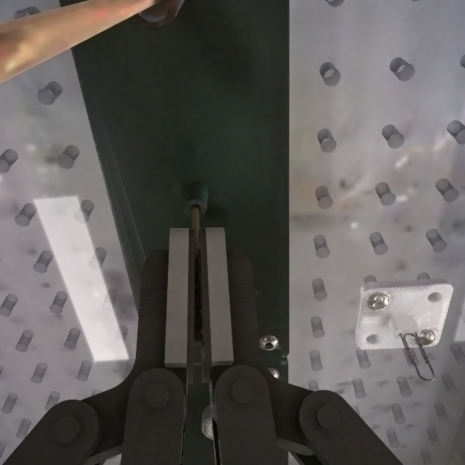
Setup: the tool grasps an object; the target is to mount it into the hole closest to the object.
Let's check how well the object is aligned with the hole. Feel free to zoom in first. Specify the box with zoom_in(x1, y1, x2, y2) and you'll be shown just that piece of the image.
zoom_in(160, 170, 260, 270)
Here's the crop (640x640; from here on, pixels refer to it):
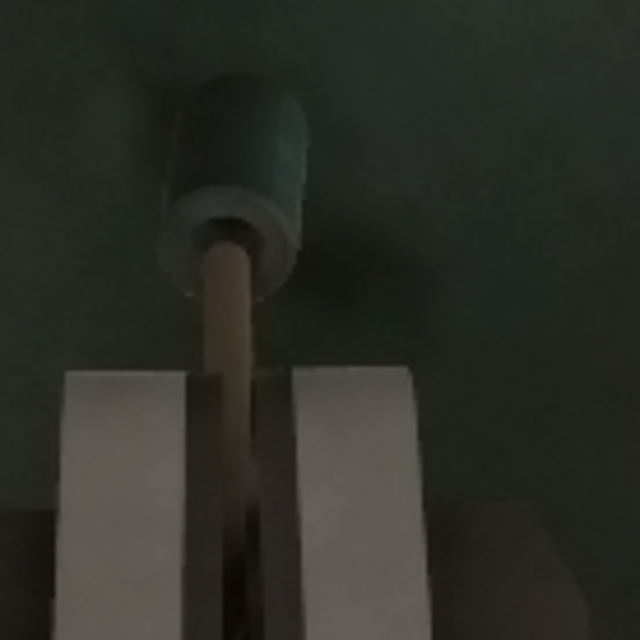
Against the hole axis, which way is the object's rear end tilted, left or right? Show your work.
Leading end at (225, 259)
30 mm back along its center line: (235, 596)
If it were straight, that would be at (182, 592)
The difference has a component of 52.4 px right
At about 21.4 px/mm, that's 52.4 / 21.4 = 2.4 mm
Its rear end leans asin(2.4 / 30) = 5° that way, so its leading end points left
Answer: Right
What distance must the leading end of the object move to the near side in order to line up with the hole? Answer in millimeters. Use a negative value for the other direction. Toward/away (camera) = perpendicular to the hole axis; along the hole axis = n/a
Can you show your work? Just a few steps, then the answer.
Leading end at (225, 259), hole at (226, 250)
Gap along the axis ≈ 3.5 mm
Pushed straight in, it lands at (230, 226)
Its miss has a component of 24.2 px to the near side
Scale that way ≈ 15.18 px/mm
Offset = 24.2 / 15.18 = 1.6 mm
Answer: -1.6
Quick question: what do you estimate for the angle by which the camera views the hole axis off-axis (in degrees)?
31 degrees
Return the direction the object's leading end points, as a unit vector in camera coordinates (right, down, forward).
[-0.08, -0.57, 0.82]
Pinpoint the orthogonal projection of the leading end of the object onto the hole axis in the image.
(221, 283)
